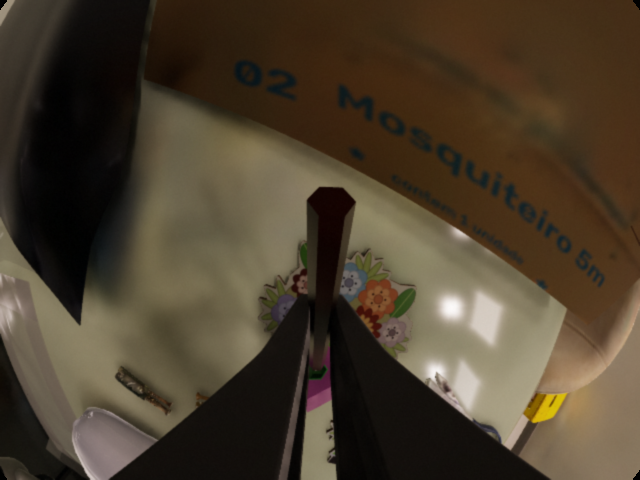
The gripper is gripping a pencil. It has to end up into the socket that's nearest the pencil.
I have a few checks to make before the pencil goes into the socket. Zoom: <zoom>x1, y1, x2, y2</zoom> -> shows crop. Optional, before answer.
<zoom>290, 310, 390, 410</zoom>
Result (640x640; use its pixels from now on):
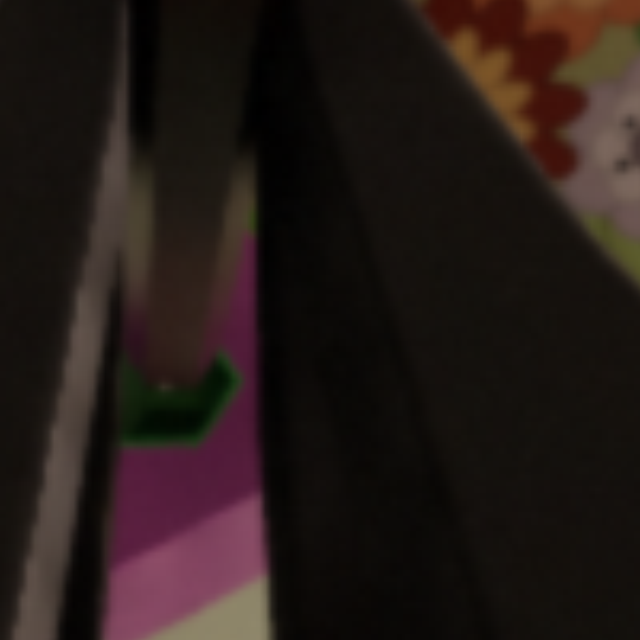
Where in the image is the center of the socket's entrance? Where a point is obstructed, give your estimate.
(163, 383)
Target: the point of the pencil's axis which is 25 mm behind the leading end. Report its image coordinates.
(174, 313)
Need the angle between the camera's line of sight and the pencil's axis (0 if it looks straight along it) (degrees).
12
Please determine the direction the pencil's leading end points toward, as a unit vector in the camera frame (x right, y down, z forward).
[-0.03, 0.63, 0.78]
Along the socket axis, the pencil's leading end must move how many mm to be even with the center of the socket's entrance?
1.0 mm
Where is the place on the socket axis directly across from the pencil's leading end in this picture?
(162, 379)
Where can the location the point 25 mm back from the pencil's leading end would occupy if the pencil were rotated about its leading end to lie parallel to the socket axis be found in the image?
(148, 267)
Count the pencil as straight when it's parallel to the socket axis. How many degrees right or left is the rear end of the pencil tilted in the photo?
3° right.
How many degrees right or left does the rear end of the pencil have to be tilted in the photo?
3° left.
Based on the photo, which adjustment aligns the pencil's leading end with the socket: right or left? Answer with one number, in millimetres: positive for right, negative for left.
-0.4
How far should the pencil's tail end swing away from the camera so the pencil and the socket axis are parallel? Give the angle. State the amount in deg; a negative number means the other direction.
9
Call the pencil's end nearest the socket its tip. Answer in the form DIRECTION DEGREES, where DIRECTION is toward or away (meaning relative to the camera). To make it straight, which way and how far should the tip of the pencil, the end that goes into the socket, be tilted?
toward 9
